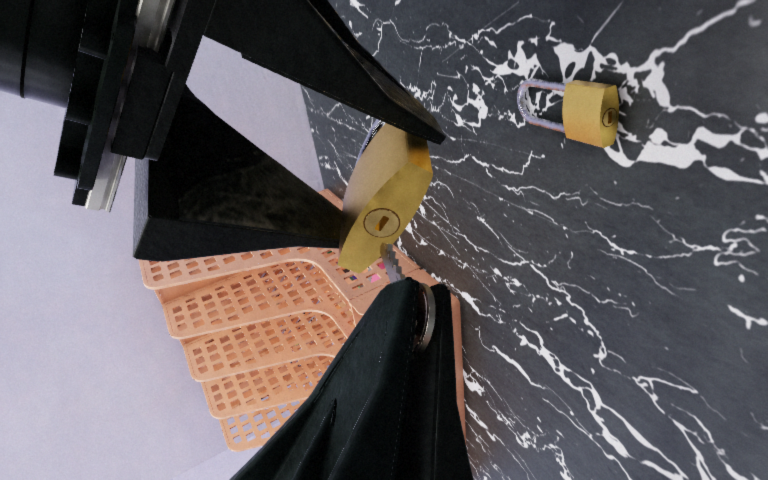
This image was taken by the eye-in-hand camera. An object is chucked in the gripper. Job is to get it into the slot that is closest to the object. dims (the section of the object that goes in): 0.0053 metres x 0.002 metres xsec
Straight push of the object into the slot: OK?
Not yet. Swing the object's rear end 11.5° left and 3.8° away from the camera, pivoting on its leading end. Roll it 9.7° clockwise, as seen from its rear end. Then slide it straight in.
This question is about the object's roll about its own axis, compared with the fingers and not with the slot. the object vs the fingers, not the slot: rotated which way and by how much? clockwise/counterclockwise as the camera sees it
counterclockwise, 12.3°
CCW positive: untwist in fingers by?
-12.3°
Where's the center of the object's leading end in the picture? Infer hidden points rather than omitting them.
(383, 245)
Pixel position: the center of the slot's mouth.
(381, 223)
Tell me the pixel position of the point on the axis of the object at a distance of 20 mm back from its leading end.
(399, 287)
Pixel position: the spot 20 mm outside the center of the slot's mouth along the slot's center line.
(382, 265)
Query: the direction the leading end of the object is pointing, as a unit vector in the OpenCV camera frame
[-0.22, -0.56, 0.80]
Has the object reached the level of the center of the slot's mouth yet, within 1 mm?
No
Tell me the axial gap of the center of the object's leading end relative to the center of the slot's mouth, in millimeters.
11.3
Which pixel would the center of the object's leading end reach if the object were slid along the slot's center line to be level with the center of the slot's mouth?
(382, 222)
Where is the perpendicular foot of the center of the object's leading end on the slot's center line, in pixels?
(382, 246)
